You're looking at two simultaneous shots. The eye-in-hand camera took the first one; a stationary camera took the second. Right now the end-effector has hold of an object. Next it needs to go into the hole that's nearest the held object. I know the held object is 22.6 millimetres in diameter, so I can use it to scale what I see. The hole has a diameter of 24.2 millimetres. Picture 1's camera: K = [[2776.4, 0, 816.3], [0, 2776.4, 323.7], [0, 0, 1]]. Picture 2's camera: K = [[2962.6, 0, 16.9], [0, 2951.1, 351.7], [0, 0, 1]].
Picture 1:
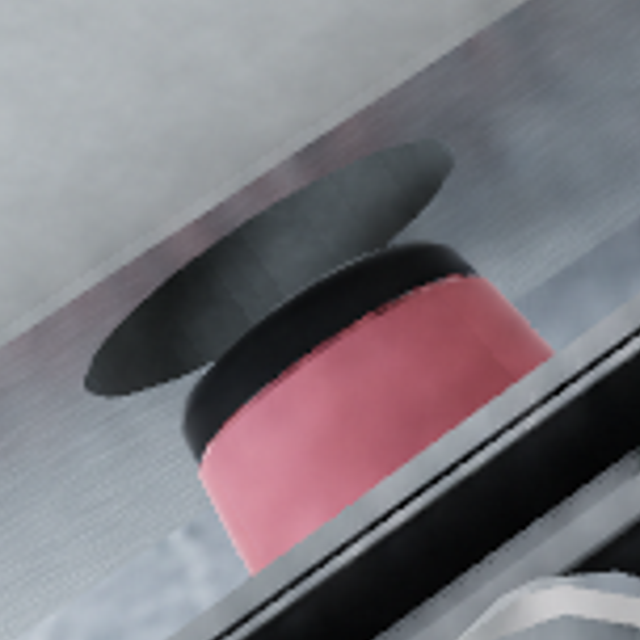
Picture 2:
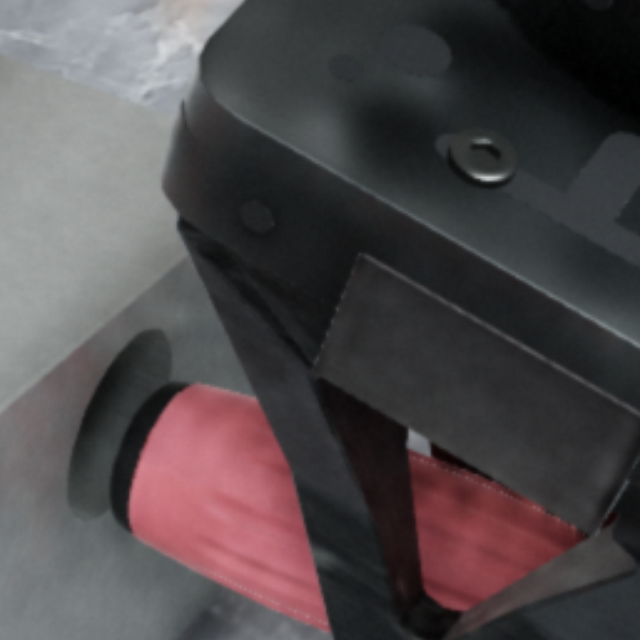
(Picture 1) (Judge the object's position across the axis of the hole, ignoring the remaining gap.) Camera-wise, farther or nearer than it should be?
Farther

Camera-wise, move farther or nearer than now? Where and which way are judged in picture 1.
Nearer
